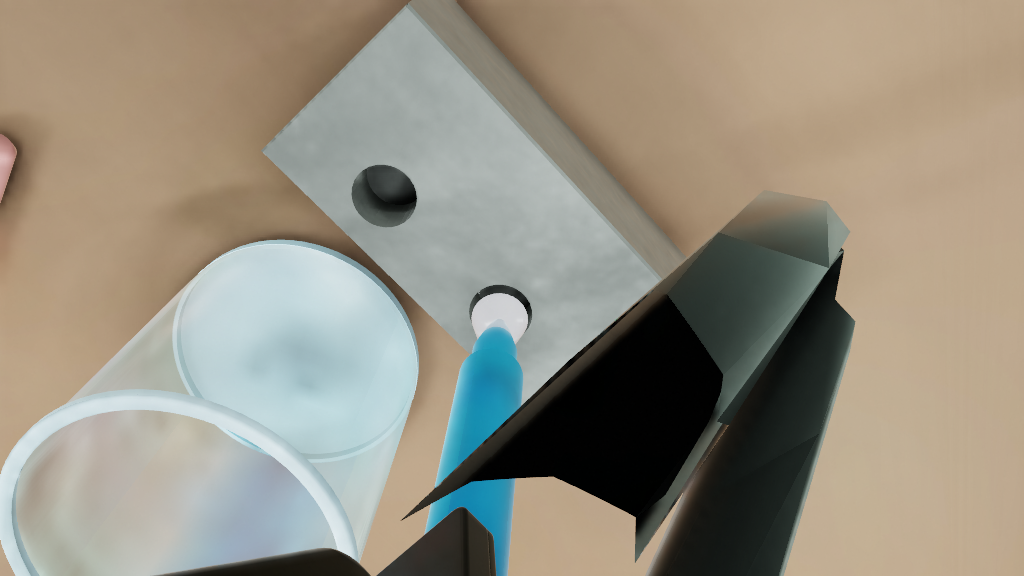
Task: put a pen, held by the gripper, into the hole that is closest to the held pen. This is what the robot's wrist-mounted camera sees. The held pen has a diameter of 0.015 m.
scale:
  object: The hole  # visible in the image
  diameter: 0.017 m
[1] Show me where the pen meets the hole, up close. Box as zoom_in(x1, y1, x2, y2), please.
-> zoom_in(350, 220, 580, 450)
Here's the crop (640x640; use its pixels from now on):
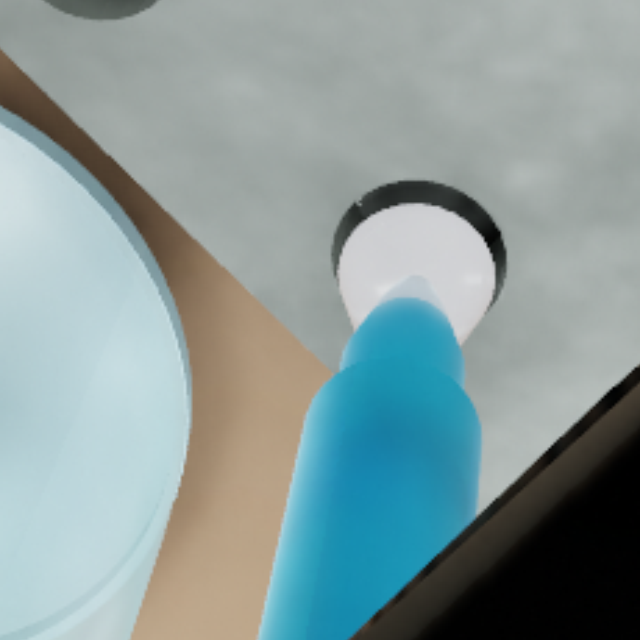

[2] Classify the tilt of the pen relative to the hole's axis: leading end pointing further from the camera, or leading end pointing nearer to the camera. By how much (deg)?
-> 4° further

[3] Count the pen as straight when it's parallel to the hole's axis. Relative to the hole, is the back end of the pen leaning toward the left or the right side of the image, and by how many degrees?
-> Toward the right side, 2 degrees

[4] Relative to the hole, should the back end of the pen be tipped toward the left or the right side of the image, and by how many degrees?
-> Toward the left side, 2 degrees
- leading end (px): (417, 268)
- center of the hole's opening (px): (418, 259)
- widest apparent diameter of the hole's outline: 176 px
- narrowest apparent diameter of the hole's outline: 155 px
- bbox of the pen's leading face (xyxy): [345, 201, 490, 333]
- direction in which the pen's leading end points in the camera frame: [0.05, -0.38, 0.92]
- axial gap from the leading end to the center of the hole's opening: 2 mm
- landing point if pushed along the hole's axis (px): (420, 257)
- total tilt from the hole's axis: 4°
